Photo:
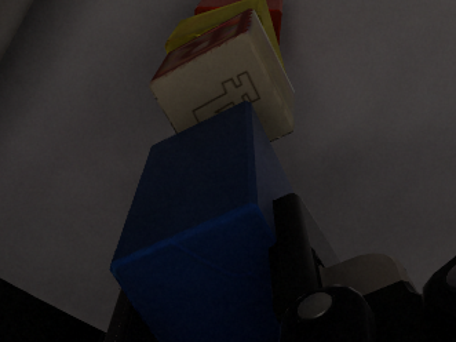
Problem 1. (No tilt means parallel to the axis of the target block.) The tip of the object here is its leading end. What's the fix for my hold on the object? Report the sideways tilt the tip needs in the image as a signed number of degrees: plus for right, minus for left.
4°
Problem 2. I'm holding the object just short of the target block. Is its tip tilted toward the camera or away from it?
Away from the camera.
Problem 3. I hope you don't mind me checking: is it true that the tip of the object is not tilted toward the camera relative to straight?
Yes
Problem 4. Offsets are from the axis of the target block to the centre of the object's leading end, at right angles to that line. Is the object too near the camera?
No
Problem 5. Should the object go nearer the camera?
Yes
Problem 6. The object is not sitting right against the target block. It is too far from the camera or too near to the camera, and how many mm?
Too far from the camera, by 13.9 mm.
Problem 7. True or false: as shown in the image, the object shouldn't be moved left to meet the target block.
False
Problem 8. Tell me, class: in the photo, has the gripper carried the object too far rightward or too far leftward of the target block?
It has carried it too far rightward.
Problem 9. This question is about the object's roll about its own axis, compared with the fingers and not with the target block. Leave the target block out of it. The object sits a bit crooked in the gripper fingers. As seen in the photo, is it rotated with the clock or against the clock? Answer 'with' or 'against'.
with
